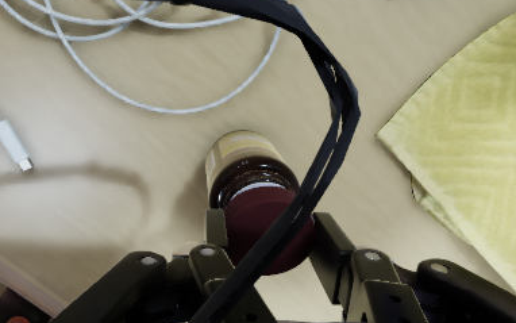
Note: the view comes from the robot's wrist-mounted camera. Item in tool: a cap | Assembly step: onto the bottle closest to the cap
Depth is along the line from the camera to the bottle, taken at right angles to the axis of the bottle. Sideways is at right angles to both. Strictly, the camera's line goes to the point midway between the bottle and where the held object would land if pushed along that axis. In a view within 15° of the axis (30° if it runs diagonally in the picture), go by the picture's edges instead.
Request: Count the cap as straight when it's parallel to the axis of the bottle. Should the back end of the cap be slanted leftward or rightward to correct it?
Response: It should be slanted rightward.
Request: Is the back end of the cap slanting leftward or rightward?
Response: It slants leftward.
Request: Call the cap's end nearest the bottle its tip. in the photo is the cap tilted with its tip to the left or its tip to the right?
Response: right
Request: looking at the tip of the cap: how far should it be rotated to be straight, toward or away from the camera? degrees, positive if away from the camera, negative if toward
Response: +10°
